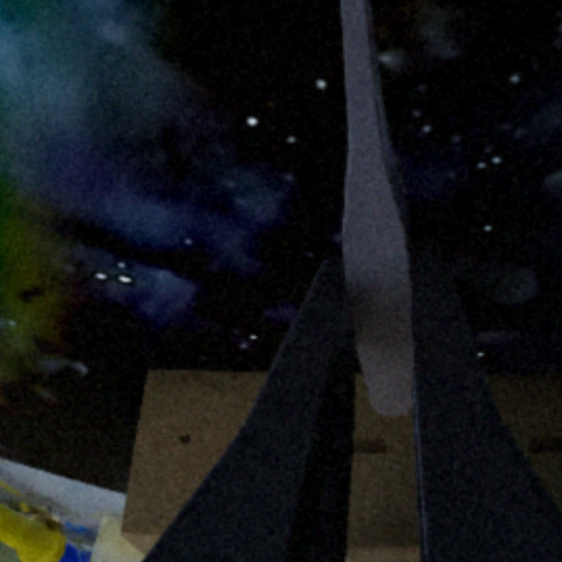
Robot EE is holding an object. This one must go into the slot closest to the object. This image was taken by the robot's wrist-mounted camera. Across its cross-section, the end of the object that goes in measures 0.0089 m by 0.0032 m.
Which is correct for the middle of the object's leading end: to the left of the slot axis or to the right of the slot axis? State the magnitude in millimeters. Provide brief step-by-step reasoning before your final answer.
Leading end at (392, 409), slot at (364, 445)
Gap along the axis ≈ 24.6 mm
Pushed straight in, it lands at (395, 454)
Its miss has a component of 29.5 px right
Scale that way ≈ 4.53 px/mm
Offset = 29.5 / 4.53 = 6.5 mm
Answer: 6.5 mm right

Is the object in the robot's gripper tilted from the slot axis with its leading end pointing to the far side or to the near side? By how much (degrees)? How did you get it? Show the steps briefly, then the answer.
Leading end at (392, 409)
50 mm back along its center line: (381, 292)
If it were straight, that would be at (385, 260)
The difference has a component of 30.4 px to the near side
At about 6.01 px/mm, that's 30.4 / 6.01 = 5.1 mm
Its rear end leans asin(5.1 / 50) = 6° that way, so its leading end points to the far side
Answer: 6° to the far side

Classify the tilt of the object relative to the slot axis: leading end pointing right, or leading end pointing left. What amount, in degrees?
1° right

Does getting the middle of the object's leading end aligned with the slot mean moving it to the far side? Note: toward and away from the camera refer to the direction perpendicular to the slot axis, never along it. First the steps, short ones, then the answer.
Leading end at (392, 409), slot at (364, 445)
Gap along the axis ≈ 24.6 mm
Pushed straight in, it lands at (395, 454)
Its miss has a component of 12.5 px to the near side
Scale that way ≈ 4.17 px/mm
Offset = 12.5 / 4.17 = 3.0 mm
Answer: yes

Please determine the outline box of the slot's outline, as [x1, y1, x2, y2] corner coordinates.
[342, 436, 386, 453]

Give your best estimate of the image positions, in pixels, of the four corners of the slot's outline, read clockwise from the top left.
(343, 436), (386, 437), (385, 453), (342, 452)

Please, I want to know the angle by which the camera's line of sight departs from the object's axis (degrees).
19

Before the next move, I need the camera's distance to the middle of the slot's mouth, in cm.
18.0 cm
